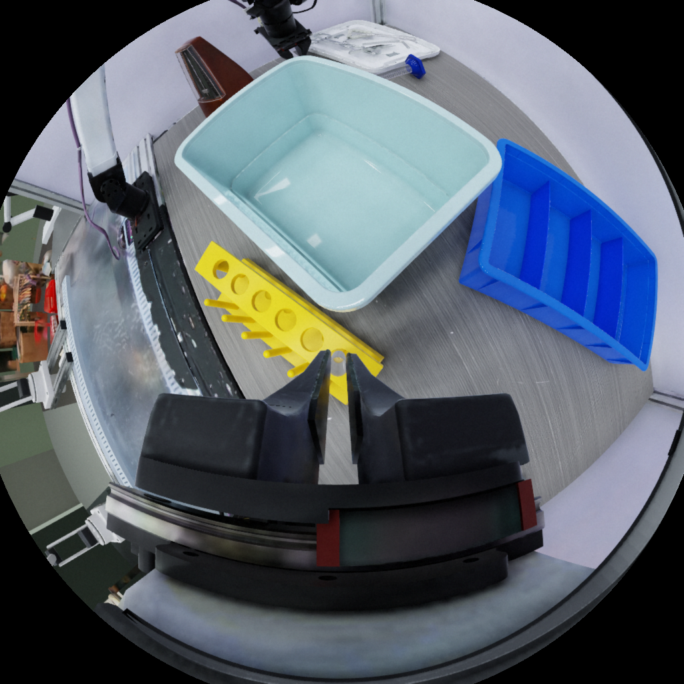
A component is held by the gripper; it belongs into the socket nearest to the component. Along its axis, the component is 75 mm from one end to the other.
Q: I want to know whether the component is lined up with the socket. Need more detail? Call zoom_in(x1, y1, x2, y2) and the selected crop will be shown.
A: zoom_in(290, 320, 390, 420)
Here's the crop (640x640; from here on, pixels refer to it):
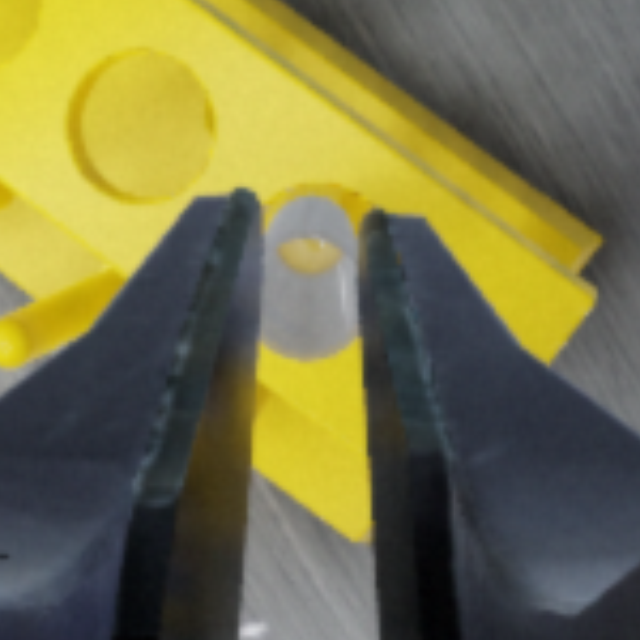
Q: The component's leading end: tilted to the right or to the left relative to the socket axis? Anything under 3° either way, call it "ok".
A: left
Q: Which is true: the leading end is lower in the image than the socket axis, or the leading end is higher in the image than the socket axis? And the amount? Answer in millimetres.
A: 4.3 mm higher
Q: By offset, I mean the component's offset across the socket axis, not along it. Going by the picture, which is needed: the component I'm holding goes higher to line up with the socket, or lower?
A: lower
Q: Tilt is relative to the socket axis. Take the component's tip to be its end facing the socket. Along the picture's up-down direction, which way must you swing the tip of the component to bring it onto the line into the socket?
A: Upward
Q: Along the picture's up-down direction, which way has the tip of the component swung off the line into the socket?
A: Downward
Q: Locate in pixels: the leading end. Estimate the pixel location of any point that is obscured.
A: (311, 235)
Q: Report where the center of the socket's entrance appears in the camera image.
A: (318, 261)
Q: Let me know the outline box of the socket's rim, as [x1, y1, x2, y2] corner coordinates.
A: [242, 184, 395, 337]
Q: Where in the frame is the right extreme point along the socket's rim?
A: (395, 262)
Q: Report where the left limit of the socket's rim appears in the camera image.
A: (242, 260)
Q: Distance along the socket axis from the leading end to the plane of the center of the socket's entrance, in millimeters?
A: Can't tell exactly from nearly end-on: about 0 to 18 mm. A side view would settle it.
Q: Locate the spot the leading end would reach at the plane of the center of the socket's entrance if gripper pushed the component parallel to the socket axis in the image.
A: (317, 231)
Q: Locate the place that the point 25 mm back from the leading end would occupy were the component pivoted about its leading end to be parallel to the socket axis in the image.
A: (280, 255)
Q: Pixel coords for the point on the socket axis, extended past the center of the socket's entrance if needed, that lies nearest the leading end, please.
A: (312, 266)
